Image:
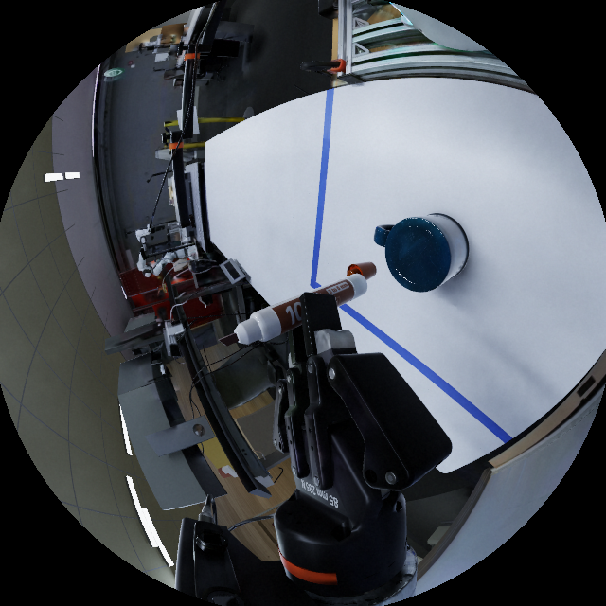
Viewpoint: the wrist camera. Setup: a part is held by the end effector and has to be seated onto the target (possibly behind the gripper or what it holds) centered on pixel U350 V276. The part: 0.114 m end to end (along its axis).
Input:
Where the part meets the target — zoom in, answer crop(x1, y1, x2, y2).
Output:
crop(300, 240, 400, 340)
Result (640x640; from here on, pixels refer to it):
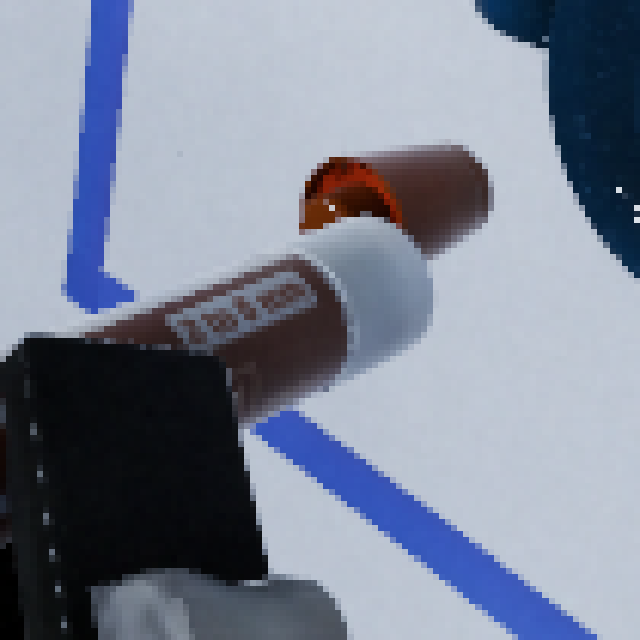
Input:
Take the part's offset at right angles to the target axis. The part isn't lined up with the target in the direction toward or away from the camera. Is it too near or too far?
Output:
Too near
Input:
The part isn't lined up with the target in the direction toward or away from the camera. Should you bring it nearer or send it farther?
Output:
Farther
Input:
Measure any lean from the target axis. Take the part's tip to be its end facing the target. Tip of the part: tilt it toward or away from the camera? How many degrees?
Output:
Toward, 5.2°
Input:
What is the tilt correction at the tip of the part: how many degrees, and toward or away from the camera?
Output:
5.2° toward the camera
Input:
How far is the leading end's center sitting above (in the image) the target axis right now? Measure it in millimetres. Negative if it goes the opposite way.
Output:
-8.3
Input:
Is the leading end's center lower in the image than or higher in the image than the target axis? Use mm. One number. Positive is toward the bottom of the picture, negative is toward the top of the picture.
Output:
8.3
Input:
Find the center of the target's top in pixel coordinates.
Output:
(323, 235)
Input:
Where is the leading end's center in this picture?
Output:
(375, 286)
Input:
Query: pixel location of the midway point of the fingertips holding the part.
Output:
(61, 407)
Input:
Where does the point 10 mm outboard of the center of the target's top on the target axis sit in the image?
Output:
(269, 254)
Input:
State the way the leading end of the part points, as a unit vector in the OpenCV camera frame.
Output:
[0.76, -0.31, 0.57]
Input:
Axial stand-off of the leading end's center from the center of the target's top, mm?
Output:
3.4 mm
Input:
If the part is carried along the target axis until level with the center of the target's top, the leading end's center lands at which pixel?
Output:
(392, 279)
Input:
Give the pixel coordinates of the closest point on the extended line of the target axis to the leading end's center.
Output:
(305, 241)
